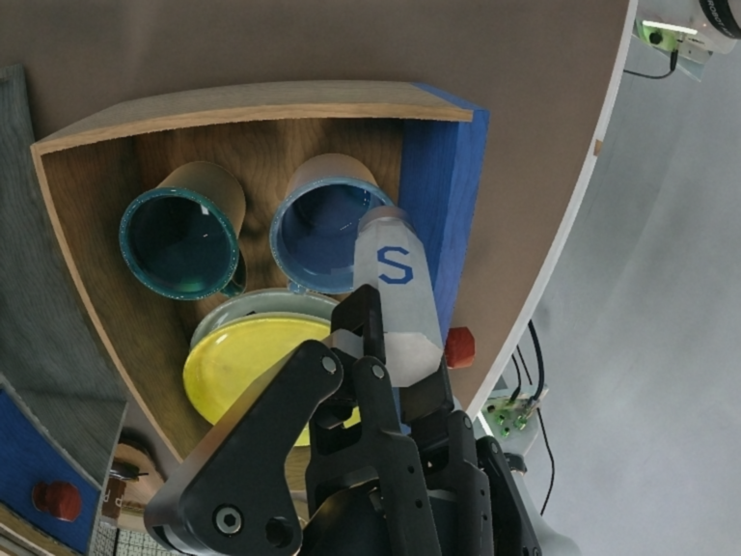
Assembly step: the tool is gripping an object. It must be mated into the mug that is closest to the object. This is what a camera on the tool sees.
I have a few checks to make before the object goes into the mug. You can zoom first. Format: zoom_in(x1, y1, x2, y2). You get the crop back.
zoom_in(170, 50, 580, 460)
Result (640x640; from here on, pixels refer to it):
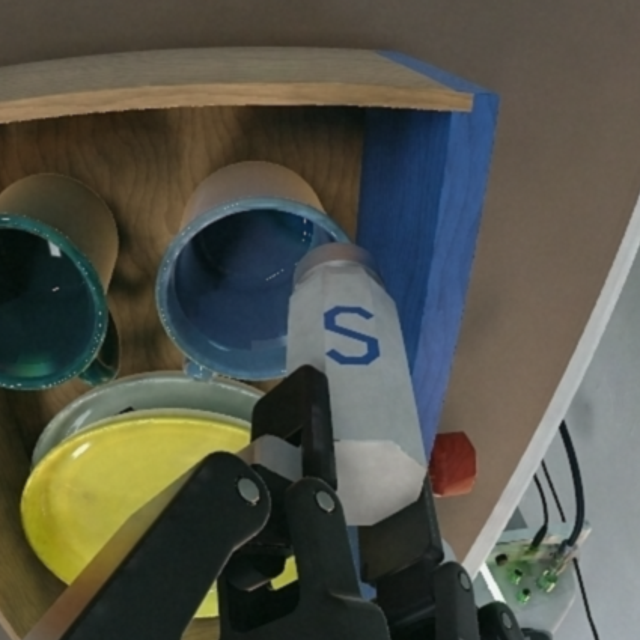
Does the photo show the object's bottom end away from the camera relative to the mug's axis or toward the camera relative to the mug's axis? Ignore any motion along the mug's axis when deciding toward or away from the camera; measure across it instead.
toward
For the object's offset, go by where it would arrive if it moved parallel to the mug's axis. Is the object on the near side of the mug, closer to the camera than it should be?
Yes
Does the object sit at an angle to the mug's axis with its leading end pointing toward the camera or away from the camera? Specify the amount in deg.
3° toward
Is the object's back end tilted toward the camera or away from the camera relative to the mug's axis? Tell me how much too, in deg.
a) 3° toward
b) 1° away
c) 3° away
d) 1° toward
c
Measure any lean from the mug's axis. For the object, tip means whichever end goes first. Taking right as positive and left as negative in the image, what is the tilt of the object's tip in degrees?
8°
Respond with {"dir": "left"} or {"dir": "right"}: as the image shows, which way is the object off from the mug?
{"dir": "right"}
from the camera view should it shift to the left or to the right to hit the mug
to the left
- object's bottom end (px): [337, 278]
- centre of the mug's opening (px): [261, 298]
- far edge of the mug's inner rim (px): [282, 371]
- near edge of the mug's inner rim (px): [236, 212]
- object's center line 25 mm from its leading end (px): [341, 320]
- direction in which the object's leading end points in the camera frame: [-0.01, -0.64, 0.76]
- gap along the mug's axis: 2.8 mm
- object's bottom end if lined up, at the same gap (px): [261, 302]
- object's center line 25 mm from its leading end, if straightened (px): [351, 314]
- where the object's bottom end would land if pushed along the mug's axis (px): [336, 274]
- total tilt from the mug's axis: 9°
